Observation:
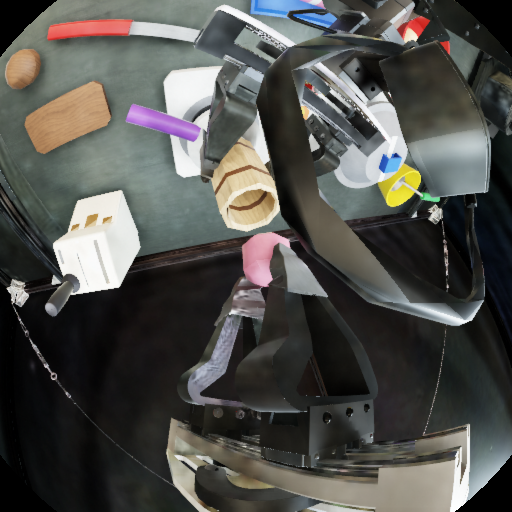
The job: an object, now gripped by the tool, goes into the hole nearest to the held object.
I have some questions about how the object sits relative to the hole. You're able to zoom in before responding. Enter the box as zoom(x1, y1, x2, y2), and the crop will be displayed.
zoom(180, 140, 330, 290)
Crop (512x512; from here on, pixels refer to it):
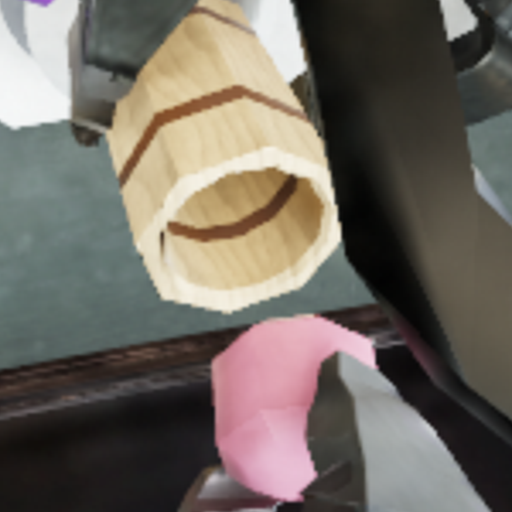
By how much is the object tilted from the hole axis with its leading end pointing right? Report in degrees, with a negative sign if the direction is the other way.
12
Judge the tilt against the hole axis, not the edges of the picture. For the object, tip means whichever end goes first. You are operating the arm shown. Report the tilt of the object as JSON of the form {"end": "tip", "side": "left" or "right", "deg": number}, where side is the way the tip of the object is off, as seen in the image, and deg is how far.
{"end": "tip", "side": "right", "deg": 12}
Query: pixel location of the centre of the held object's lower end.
x=291, y=349
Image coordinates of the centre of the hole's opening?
x=247, y=238
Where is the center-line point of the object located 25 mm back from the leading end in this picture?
x=306, y=474
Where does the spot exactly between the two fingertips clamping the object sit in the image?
x=305, y=420
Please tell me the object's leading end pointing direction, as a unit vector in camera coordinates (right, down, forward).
[-0.07, -0.83, 0.55]
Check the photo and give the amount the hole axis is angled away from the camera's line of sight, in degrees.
47 degrees
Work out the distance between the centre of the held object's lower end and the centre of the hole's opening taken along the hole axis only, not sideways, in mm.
29 mm
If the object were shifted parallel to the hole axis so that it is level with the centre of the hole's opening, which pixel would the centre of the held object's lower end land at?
x=246, y=237
